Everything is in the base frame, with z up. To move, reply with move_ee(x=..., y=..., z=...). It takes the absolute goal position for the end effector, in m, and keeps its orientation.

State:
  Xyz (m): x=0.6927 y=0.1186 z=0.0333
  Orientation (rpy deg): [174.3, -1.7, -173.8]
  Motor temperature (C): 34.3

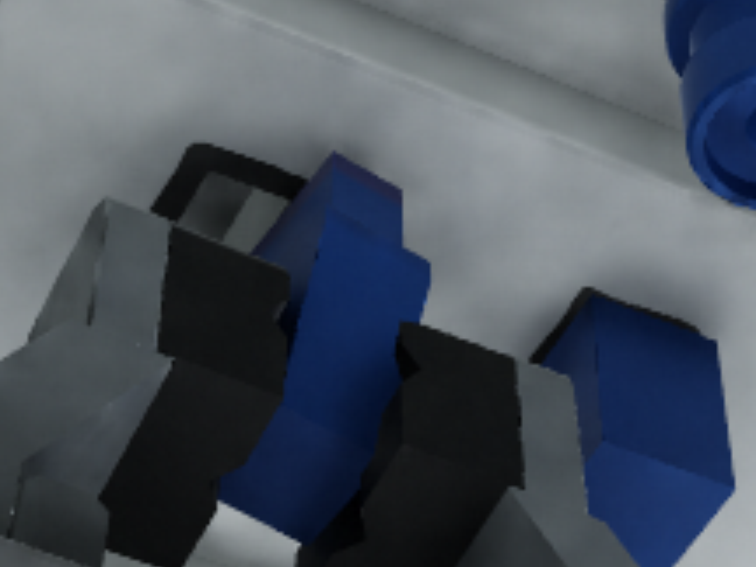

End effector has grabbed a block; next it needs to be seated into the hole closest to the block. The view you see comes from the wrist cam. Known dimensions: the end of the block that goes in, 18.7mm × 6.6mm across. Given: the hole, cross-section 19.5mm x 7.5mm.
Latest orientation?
[174.3, -1.7, -173.8]
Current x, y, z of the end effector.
x=0.6927 y=0.1186 z=0.0333
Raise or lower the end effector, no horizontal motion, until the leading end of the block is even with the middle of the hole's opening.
move_ee(x=0.6927, y=0.1186, z=0.0292)
